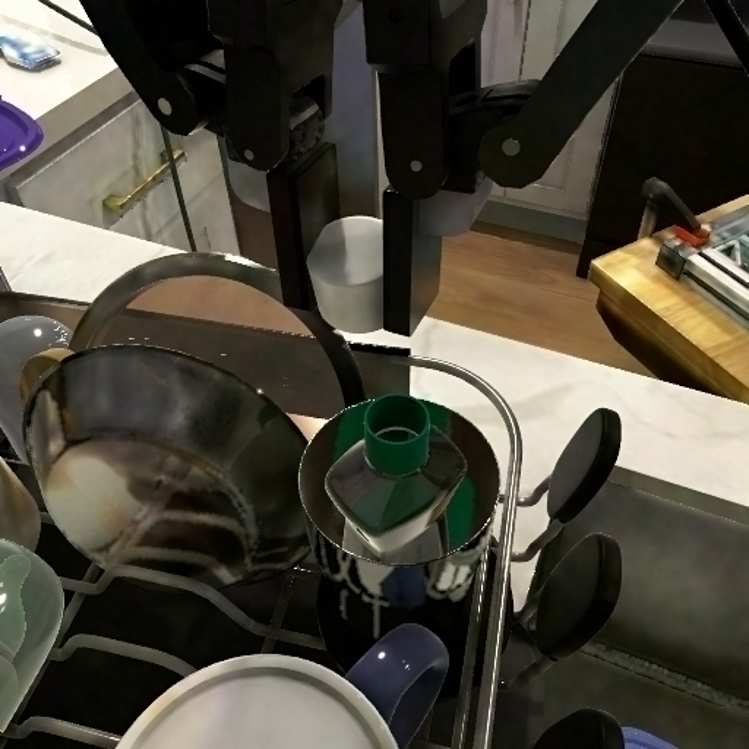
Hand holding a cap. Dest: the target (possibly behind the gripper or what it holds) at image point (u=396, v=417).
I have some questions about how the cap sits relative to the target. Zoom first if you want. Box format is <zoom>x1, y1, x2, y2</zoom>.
<zoom>200, 120, 540, 460</zoom>
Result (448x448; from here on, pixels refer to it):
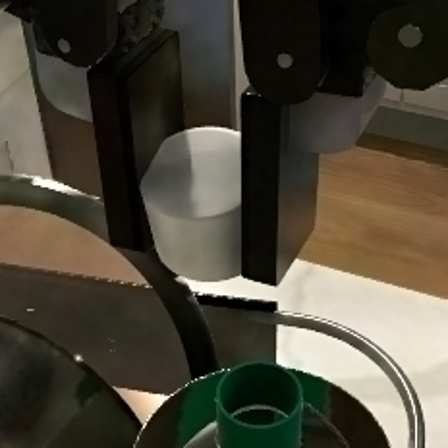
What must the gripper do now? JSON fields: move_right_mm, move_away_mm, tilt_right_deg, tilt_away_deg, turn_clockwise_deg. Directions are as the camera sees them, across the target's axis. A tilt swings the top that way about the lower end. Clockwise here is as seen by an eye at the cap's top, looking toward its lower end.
{"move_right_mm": 8.7, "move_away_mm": -2.2, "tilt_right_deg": 5, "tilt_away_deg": 10, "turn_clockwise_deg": 0}
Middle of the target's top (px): (259, 393)
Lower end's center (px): (214, 234)
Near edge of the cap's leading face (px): (215, 282)
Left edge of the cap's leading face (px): (155, 239)
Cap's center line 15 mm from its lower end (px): (204, 182)
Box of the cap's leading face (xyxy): [155, 189, 273, 282]
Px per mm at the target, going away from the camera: 3.3
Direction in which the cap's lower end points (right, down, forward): [0.11, 0.54, 0.83]
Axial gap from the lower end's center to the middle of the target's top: 46.5 mm
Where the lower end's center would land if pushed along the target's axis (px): (221, 386)
